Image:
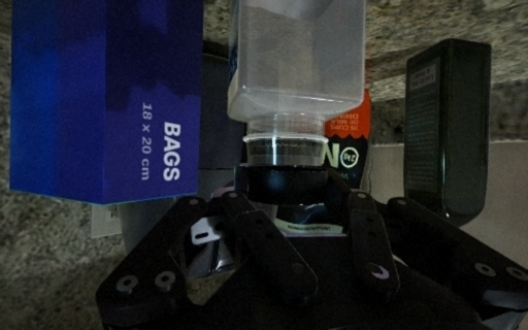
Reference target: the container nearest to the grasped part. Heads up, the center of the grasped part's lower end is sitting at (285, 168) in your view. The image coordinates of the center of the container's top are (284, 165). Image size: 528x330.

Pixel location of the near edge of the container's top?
(284, 164)

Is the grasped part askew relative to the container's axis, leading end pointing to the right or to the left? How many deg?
0 deg

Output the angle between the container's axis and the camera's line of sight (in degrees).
90 deg

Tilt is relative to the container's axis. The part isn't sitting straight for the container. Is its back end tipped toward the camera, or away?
Away

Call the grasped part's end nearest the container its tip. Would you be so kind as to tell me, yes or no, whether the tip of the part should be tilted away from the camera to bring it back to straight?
Yes

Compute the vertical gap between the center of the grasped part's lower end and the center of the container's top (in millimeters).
2.3 mm

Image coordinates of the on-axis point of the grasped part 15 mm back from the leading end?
(284, 190)

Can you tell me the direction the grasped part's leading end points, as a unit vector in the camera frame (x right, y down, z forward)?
[0.03, -1.00, -0.05]

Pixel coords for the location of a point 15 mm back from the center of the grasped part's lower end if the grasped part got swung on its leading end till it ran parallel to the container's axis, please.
(284, 191)

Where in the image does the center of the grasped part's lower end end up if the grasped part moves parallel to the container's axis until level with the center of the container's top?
(285, 165)

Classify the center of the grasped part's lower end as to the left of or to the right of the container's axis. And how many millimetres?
right, 0.7 mm
